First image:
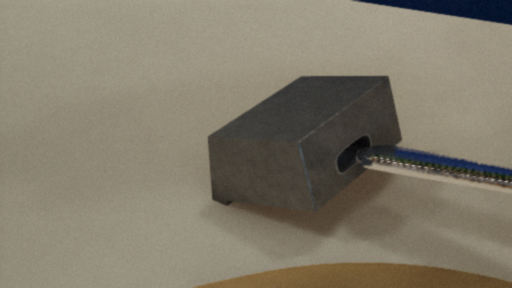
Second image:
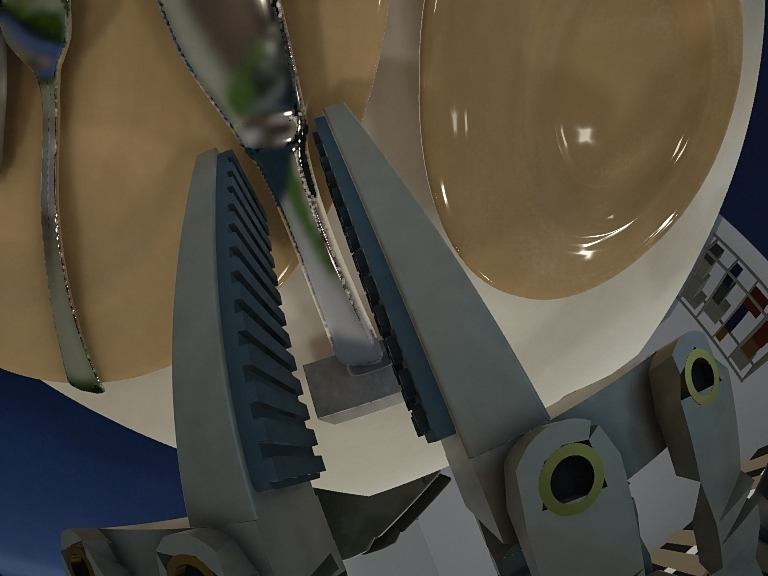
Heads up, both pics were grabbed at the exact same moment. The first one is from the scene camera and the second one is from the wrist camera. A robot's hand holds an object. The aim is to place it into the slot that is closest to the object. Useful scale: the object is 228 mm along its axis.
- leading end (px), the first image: (361, 152)
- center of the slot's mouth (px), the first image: (354, 153)
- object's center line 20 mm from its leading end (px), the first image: (411, 162)
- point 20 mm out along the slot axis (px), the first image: (402, 156)
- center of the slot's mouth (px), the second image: (371, 363)
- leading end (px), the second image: (362, 362)
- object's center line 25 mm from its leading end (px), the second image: (353, 339)
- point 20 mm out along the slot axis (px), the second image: (368, 350)
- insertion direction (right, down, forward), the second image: [0.04, 0.45, 0.89]
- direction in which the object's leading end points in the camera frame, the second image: [0.09, 0.55, 0.83]
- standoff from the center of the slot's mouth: 0.5 mm
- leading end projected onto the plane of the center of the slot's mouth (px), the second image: (362, 362)
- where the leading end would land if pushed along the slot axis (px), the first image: (360, 152)
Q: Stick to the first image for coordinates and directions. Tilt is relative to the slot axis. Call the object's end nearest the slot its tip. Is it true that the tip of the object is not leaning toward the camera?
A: No
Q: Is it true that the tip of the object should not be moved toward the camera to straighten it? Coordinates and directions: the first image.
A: Yes
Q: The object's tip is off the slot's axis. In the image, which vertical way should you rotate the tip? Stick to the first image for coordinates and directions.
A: Down
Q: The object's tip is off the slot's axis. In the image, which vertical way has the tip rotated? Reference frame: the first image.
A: Up
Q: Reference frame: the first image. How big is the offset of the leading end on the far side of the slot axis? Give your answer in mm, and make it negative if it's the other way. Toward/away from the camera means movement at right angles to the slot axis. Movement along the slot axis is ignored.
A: 3.9
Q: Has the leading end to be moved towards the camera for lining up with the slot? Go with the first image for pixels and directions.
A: yes
